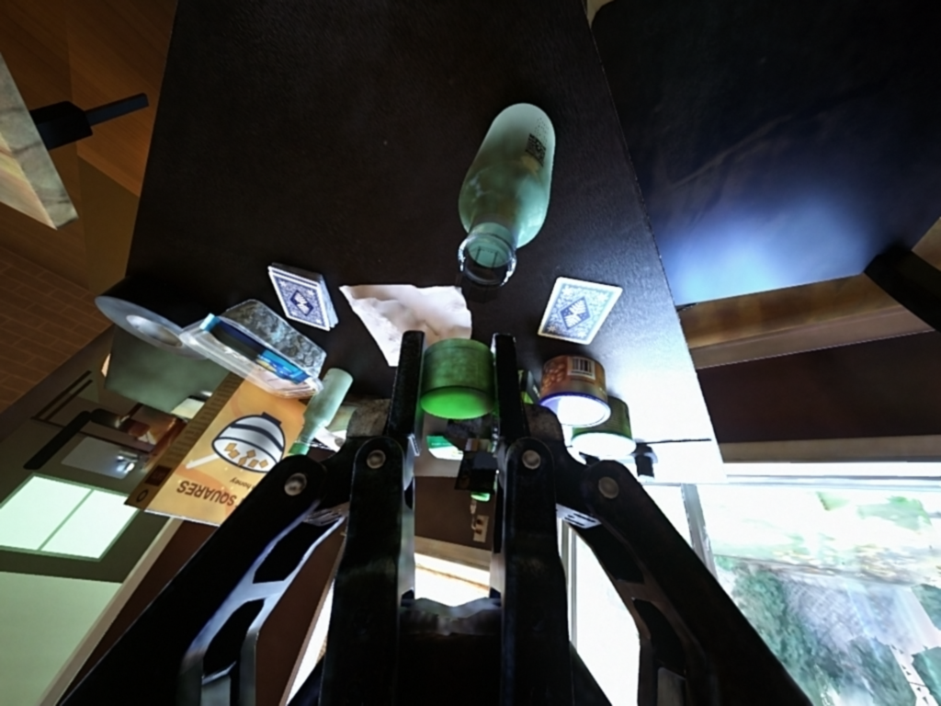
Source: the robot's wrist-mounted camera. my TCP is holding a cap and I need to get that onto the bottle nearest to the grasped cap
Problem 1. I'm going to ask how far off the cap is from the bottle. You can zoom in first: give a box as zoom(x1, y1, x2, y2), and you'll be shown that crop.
zoom(320, 160, 570, 410)
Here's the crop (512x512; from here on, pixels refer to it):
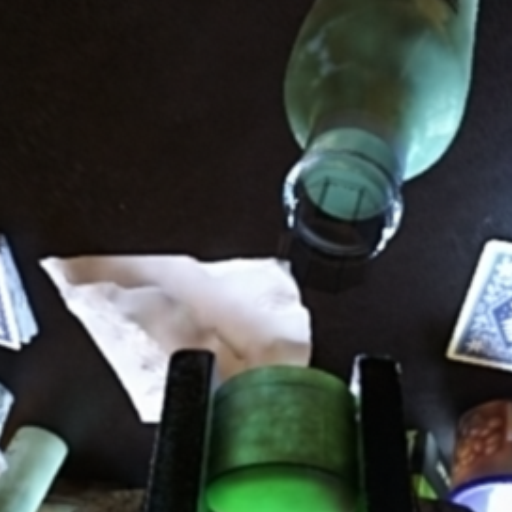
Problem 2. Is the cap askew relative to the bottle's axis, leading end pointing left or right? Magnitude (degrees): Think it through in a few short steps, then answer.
Leading end at x=285, y=408
10 mm back along its center line: x=283, y=458
If it were straight, that would be at x=271, y=456
The difference has a component of 12.2 px right
At about 6.02 px/mm, that's 12.2 / 6.02 = 2.0 mm
Its rear end leans asin(2.0 / 10) = 12° that way, so its leading end points left
Answer: 12 degrees left
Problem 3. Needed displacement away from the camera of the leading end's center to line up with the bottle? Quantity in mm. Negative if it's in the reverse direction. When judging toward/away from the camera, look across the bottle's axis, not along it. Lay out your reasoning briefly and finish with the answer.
Leading end at x=285, y=408, bottle at x=325, y=261
Gap along the axis ≈ 31.2 mm
Pushed straight on, it lands at x=320, y=287
Its miss has a component of 26.5 px away from the camera
Scale that way ≈ 3.71 px/mm
Offset = 26.5 / 3.71 = 7.1 mm
Answer: -7.1
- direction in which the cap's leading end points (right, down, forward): [0.01, -0.83, 0.56]
